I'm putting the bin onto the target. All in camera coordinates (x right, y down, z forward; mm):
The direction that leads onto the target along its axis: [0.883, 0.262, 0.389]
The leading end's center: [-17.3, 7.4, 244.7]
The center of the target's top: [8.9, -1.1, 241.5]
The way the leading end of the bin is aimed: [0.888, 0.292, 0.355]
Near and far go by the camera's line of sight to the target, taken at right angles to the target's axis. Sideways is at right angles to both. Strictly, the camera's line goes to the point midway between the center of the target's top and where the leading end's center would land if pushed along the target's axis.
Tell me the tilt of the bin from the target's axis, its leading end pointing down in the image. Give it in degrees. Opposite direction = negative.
2

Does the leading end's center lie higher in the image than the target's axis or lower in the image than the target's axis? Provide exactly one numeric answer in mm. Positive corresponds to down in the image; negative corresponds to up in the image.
15.4

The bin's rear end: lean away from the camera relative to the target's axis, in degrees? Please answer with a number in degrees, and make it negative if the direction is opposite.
2

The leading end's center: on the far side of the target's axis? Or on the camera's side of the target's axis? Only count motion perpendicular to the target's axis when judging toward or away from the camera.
Far side
